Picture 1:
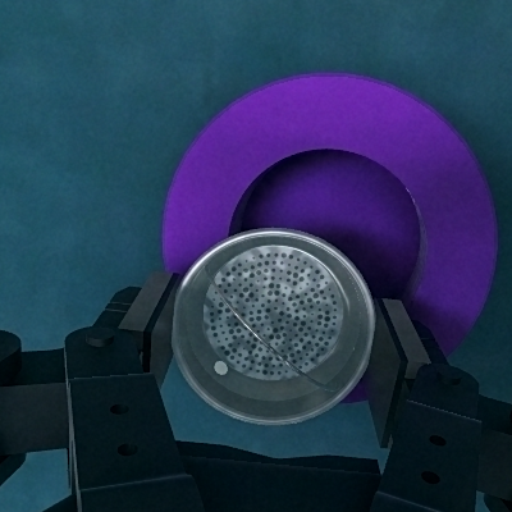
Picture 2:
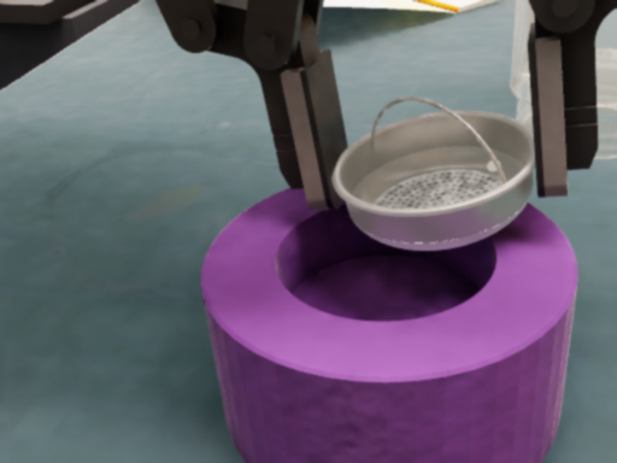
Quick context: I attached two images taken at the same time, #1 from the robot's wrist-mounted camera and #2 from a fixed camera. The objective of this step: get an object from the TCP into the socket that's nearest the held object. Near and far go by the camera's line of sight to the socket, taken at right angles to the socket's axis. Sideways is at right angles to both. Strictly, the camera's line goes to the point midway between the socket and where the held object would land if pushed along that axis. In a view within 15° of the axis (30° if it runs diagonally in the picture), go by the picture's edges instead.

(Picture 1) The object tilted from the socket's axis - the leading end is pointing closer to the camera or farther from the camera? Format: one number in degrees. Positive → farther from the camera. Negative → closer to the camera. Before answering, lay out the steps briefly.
Leading end at [273, 314]
30 mm back along its center line: [274, 351]
If it were straight, that would be at [255, 354]
The difference has a component of 9.7 px closer to the camera
At about 4.11 px/mm, that's 9.7 / 4.11 = 2.4 mm
Its tail end leans asin(2.4 / 30) = 5° that way, so its leading end points farther from the camera
Answer: 5

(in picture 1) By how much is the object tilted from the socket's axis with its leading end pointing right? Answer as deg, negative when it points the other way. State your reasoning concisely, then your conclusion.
Leading end at [273, 314]
30 mm back along its center line: [274, 351]
If it were straight, that would be at [255, 354]
The difference has a component of 17.1 px right
At about 4.44 px/mm, that's 17.1 / 4.44 = 3.9 mm
Its tail end leans asin(3.9 / 30) = 7° that way, so its leading end points left
Answer: -7

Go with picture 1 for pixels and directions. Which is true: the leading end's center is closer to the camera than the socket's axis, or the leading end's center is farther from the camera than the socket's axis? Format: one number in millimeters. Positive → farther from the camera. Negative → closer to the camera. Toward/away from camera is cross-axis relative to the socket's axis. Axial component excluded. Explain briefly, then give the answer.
Picture 1: leading end at [273, 314], socket at [326, 252]
Picture 2: leading end at [441, 207], socket at [384, 252]
Let g be the gap along the axis, d the offset away from picture 1's camera, and s the offset to the right in picture 1
s ≈ -7.0 mm
In picture 1 it looks 20.3 mm out along the axis: 0.2 g + 0.97 d + 0.1 s = 20.3
In picture 2 it looks 11.4 mm out along the axis: 0.84 g + 0.5 d + 0.23 s = 11.4
Solving: g = 3.0 mm, d = 21.0 mm
Answer: 21.0
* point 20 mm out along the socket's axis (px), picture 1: [321, 268]
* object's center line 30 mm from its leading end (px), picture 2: [423, 101]
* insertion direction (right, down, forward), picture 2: [0.08, 0.85, 0.52]
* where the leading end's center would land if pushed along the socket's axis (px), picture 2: [440, 217]
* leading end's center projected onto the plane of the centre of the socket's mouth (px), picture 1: [275, 311]
